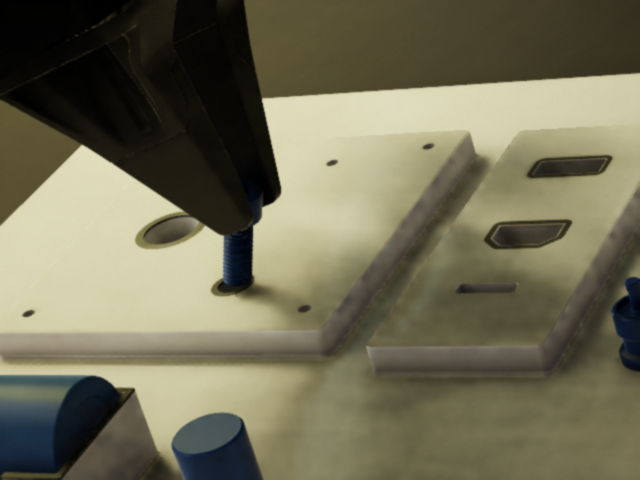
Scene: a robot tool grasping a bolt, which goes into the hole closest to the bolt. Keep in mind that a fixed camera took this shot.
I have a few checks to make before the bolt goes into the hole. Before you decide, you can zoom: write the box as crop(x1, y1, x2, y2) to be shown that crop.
crop(180, 210, 300, 330)
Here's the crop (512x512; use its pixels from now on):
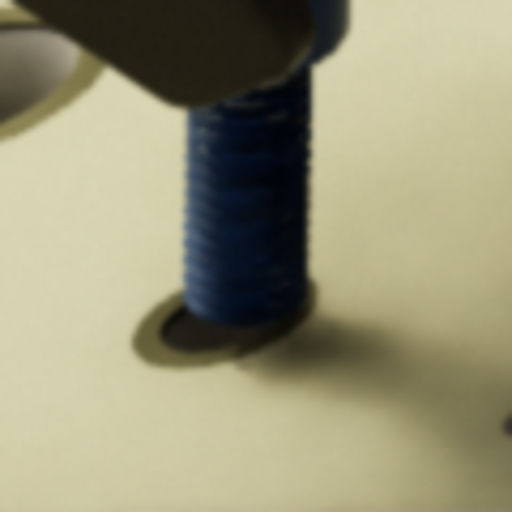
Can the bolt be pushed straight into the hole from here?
Not yet. Swing the bolt's upper end 16° left and 8° farther from the camera, pivoting on its lower end. Shift the bolt 1.7 mm left and 3.8 mm farther from the camera. Then slide it straight in.
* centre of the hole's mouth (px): [224, 316]
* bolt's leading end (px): [245, 295]
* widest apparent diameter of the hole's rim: 135 px
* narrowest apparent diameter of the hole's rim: 60 px
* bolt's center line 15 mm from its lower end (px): [248, 98]
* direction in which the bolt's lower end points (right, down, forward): [-0.03, 0.85, 0.53]
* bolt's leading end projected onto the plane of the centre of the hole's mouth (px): [258, 332]
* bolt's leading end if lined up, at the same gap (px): [212, 280]
